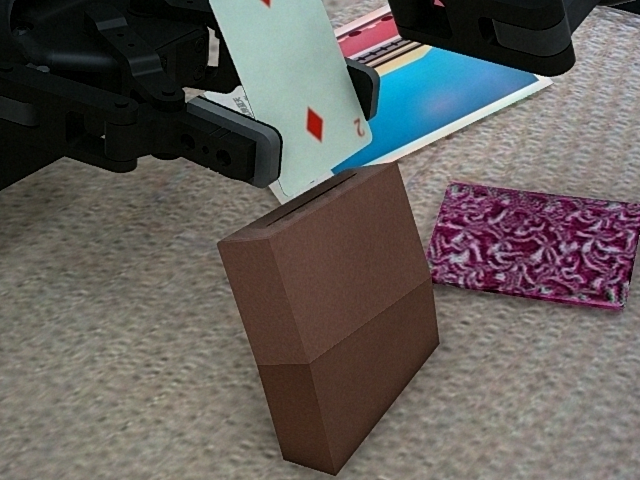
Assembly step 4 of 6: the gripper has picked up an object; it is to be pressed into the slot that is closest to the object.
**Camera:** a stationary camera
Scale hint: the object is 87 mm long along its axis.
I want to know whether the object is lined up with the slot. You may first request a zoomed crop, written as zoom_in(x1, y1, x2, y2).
zoom_in(150, 0, 540, 390)
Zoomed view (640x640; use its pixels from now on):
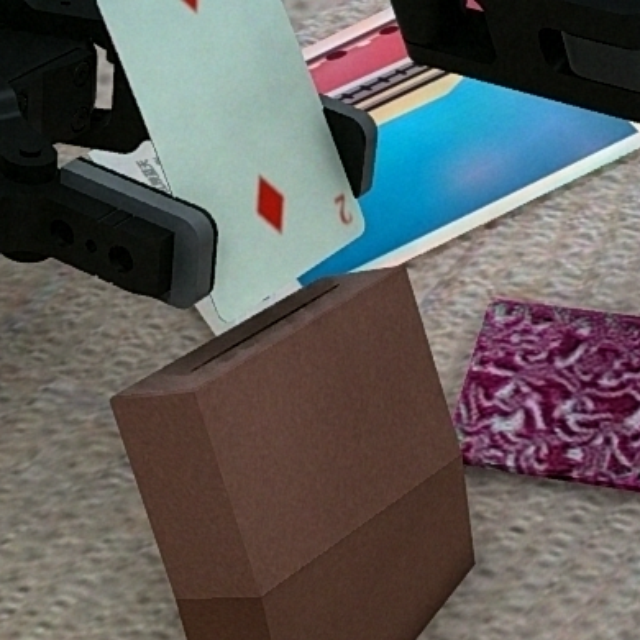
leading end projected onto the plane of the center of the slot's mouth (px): x=312, y=322

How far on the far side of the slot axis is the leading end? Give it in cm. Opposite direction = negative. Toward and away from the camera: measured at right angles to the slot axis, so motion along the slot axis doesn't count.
-1.06

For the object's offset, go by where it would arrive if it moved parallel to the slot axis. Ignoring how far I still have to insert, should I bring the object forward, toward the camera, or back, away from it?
I should bring it back.
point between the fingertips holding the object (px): x=278, y=207
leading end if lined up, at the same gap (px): x=252, y=281

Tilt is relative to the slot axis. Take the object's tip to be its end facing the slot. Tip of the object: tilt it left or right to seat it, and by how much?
Left by 4°

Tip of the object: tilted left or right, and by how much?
Right by 4°
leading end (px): x=298, y=276
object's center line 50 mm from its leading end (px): x=216, y=66
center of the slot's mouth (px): x=267, y=326
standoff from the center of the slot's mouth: 1.10 cm
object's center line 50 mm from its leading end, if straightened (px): x=231, y=61
